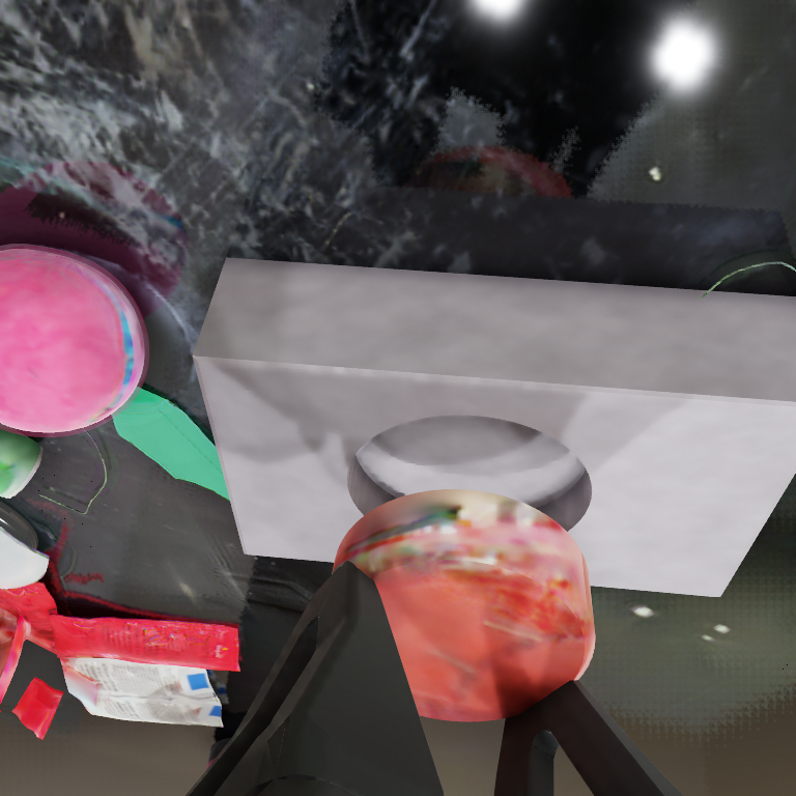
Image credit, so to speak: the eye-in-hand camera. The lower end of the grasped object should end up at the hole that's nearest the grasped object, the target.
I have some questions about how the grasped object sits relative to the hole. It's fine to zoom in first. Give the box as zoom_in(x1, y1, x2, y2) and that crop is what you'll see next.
zoom_in(170, 300, 620, 750)
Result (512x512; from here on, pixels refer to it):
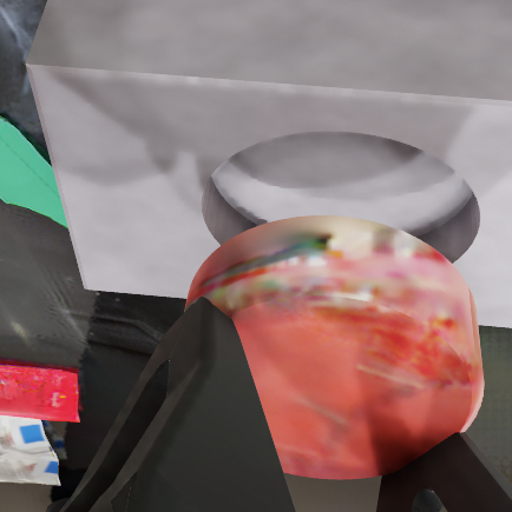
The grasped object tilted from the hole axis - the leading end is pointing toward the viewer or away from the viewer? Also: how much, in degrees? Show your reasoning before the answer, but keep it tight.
If it were straight, the grasped object would be seen about 61° from end-on
It's seen about 48° from end-on
Its rear end leans 61 - 48 = 13° toward the viewer, so its leading end points away from the viewer
Answer: away, 13°
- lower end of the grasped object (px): (330,314)
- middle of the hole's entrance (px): (338,219)
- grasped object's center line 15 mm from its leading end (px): (326,380)
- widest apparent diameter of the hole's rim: 278 px
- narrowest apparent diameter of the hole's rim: 157 px
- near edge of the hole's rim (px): (344,131)
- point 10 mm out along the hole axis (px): (336,262)
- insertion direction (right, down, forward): [0.10, -0.76, 0.64]
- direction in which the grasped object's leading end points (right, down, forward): [0.10, -0.59, 0.80]
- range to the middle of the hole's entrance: 19.6 cm
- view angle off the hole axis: 56°
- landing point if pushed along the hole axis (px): (336,217)
